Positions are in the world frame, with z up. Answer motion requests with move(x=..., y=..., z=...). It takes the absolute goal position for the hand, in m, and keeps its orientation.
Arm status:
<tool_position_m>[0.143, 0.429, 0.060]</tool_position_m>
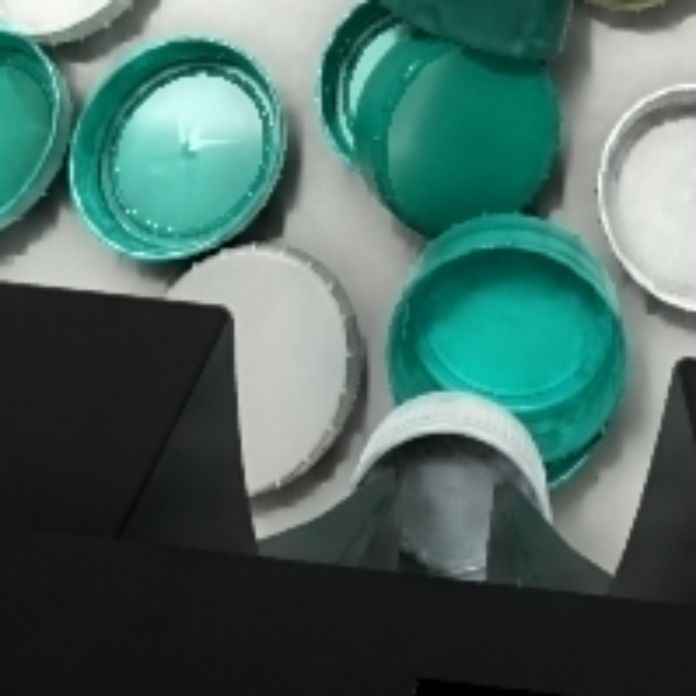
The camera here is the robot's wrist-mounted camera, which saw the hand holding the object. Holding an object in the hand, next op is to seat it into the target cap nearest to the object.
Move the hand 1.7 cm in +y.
move(x=0.143, y=0.446, z=0.060)
